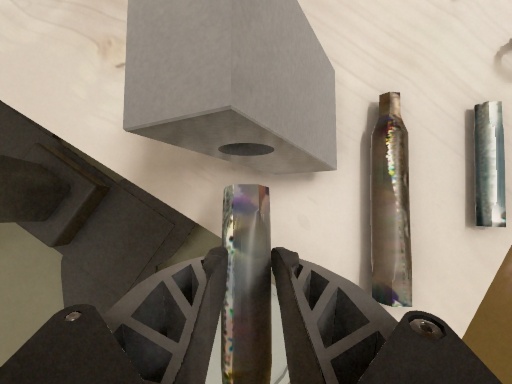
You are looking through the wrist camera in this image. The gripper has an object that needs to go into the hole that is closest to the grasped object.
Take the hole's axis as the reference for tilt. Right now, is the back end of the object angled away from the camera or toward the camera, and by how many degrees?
Toward the camera, 2.7 degrees
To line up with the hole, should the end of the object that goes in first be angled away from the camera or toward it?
toward
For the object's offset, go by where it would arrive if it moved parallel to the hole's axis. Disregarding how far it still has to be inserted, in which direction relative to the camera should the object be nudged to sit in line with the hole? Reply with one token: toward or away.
toward
